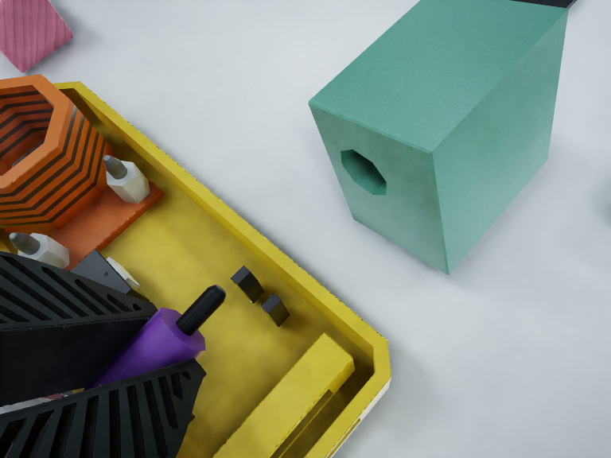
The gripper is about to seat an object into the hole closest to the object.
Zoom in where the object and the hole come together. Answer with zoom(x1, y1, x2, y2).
zoom(70, 10, 450, 390)
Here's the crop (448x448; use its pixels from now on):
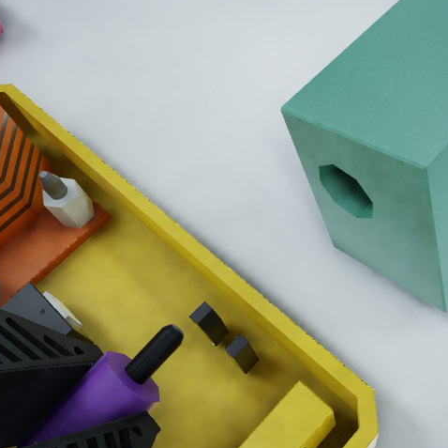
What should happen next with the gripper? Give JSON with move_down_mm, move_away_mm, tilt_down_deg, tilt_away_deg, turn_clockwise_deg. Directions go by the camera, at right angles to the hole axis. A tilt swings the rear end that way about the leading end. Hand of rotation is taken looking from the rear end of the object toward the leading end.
{"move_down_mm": 5.1, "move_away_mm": -1.9, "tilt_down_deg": -2, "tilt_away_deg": -14, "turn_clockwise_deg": 0}
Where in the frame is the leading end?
[178, 329]
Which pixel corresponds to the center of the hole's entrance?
[345, 192]
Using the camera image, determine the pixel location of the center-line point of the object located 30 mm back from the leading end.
[90, 421]
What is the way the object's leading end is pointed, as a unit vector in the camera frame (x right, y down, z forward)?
[0.69, -0.73, -0.01]
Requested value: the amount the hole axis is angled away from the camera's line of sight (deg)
66.0 deg
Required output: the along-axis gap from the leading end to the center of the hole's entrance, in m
0.0537 m
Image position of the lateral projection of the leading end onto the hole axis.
[193, 344]
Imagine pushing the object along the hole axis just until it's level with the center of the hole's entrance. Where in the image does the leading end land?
[329, 180]
